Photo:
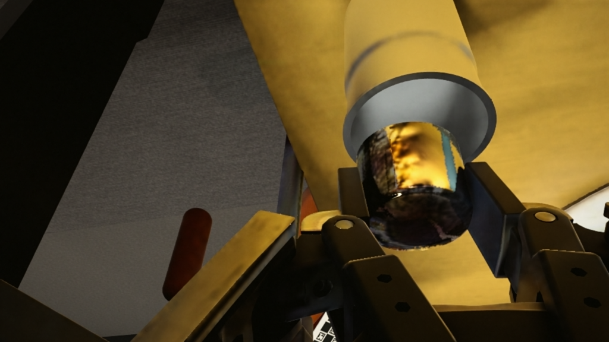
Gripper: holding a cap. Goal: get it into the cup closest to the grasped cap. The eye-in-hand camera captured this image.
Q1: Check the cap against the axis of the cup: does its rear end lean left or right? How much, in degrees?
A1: left, 1 deg
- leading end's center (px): (407, 156)

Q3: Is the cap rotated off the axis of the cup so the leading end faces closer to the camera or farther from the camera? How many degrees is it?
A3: closer, 1 deg
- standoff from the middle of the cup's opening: 12.4 mm
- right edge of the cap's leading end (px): (459, 148)
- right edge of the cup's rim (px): (487, 119)
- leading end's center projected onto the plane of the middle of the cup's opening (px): (403, 133)
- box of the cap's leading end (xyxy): [356, 119, 459, 187]
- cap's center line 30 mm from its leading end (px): (415, 223)
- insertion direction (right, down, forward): [0.03, -0.74, 0.67]
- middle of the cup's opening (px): (417, 131)
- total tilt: 2 deg
